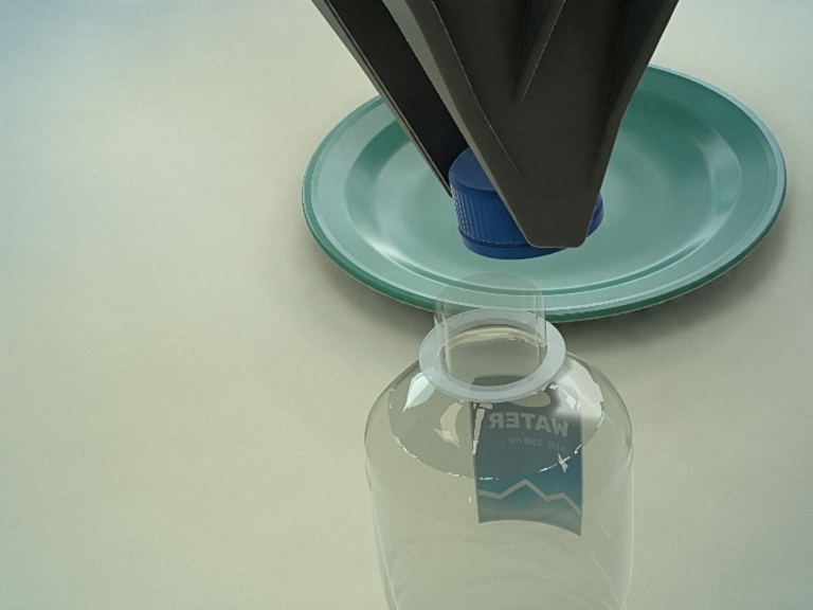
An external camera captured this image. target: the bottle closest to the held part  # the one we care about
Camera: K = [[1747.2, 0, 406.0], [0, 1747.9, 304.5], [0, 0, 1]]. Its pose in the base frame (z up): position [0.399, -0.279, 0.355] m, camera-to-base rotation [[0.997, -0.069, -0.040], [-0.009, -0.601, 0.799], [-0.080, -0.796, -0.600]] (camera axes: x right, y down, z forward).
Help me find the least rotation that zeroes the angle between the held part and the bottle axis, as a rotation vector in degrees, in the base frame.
[7, 7, 0]

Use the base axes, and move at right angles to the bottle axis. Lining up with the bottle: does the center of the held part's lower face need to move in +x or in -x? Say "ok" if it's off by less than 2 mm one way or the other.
-x

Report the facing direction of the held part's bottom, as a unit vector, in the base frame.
[0.13, -0.12, -0.98]

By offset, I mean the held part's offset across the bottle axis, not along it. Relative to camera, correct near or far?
Near

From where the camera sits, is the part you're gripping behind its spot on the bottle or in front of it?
Behind

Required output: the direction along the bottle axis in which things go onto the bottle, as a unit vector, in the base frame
[0.00, 0.00, -1.00]

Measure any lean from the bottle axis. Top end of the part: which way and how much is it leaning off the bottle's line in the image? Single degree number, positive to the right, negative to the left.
-7°

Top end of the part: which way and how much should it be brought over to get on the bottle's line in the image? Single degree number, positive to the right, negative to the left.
7°

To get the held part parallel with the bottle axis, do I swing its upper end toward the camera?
Yes

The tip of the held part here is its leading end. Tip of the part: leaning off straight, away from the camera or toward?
Toward
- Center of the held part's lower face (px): (532, 223)
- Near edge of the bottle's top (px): (490, 340)
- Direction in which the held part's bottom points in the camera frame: [0.21, 0.85, 0.49]
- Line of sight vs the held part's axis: 62°
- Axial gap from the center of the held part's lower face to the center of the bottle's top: 0.020 m
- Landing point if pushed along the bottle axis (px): (535, 300)
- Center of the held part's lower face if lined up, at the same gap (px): (484, 228)
